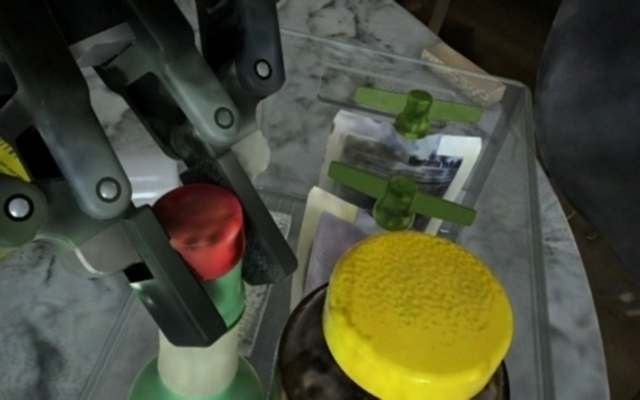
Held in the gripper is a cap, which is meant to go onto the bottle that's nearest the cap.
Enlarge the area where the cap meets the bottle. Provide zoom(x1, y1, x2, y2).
zoom(120, 190, 260, 330)
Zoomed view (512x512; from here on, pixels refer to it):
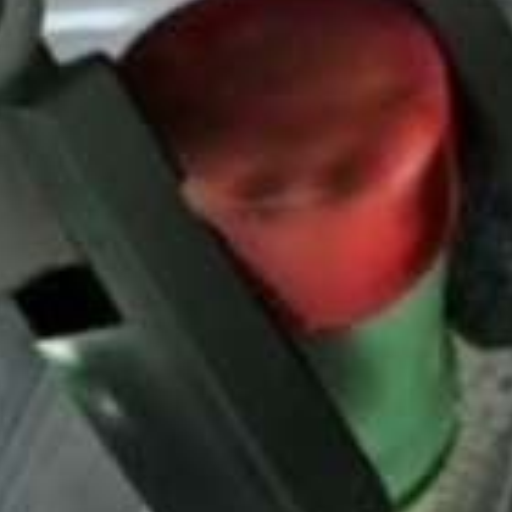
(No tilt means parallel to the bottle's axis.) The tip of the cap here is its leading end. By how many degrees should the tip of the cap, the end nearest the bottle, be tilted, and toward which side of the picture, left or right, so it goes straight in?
8° to the left
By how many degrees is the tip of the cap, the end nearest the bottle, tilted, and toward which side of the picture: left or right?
8° to the right
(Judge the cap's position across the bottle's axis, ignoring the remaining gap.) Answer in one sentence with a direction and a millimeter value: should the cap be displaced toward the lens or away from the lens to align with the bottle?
It should be displaced 2.6 mm away from the lens.
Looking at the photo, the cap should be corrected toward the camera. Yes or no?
No
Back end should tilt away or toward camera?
toward
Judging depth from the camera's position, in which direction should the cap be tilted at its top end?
Toward the camera's position
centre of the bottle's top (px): [298, 212]
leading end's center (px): [294, 215]
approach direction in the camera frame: [-0.14, 0.70, 0.70]
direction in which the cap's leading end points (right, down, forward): [0.01, 0.78, 0.63]
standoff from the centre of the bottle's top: 2.8 mm
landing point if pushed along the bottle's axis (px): [294, 240]
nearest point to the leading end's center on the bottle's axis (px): [299, 187]
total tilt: 10 degrees
